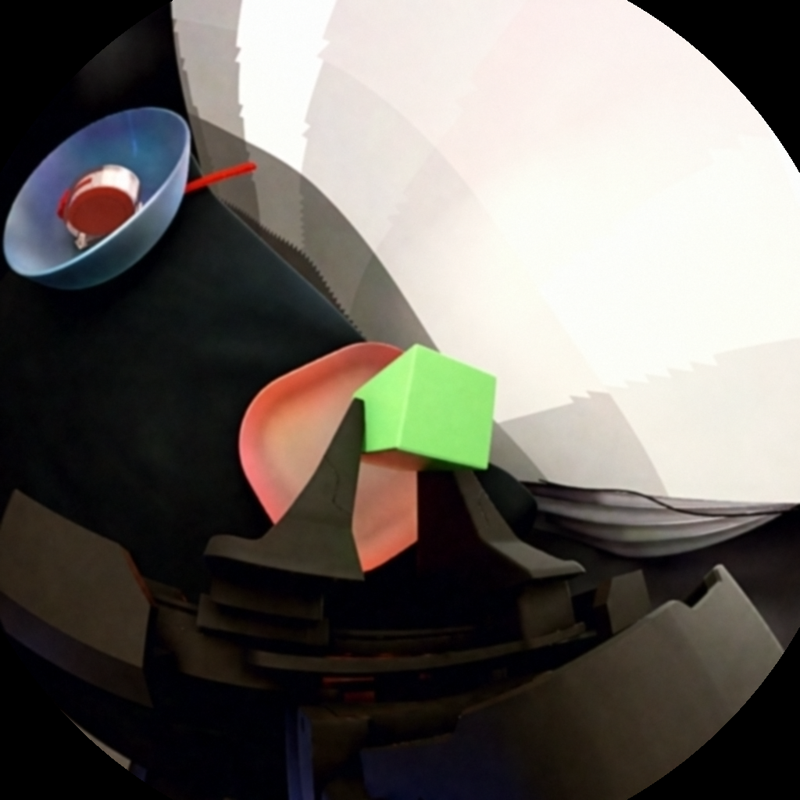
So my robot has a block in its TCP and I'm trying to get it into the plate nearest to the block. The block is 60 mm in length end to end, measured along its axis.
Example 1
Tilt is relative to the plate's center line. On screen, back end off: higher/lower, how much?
Higher, 5°

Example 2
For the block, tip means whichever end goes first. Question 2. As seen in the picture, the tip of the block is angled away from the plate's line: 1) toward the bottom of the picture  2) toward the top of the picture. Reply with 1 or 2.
1

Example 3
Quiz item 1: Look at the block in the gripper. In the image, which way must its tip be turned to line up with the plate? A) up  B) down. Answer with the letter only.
A

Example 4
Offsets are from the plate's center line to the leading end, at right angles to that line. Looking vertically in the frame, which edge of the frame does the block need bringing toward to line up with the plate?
The bottom edge

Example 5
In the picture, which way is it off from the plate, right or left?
left

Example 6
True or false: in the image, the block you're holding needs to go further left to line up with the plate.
False

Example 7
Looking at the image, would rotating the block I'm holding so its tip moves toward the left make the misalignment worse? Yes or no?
Yes

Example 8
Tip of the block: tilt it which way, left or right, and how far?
3° to the right

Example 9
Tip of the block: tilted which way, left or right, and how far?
3° to the left
